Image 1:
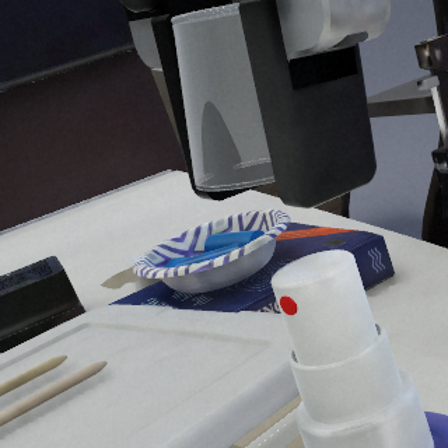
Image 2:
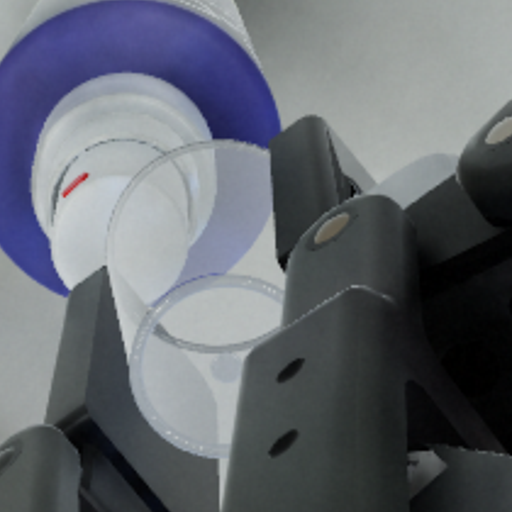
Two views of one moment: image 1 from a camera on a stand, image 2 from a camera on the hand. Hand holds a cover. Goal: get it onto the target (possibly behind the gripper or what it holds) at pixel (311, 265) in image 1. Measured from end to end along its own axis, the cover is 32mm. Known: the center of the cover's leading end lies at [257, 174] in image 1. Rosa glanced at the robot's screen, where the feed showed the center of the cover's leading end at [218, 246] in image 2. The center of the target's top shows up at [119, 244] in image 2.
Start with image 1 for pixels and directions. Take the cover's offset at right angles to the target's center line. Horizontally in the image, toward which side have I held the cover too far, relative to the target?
The left.
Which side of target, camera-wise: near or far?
Far.
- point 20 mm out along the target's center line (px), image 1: [279, 170]
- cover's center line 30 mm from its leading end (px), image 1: [222, 17]
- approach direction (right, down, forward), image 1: [0.28, 0.87, 0.39]
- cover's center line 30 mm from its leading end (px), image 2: [227, 362]
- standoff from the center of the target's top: 18.7 mm
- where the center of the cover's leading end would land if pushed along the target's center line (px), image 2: [213, 206]
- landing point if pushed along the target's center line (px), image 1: [286, 257]
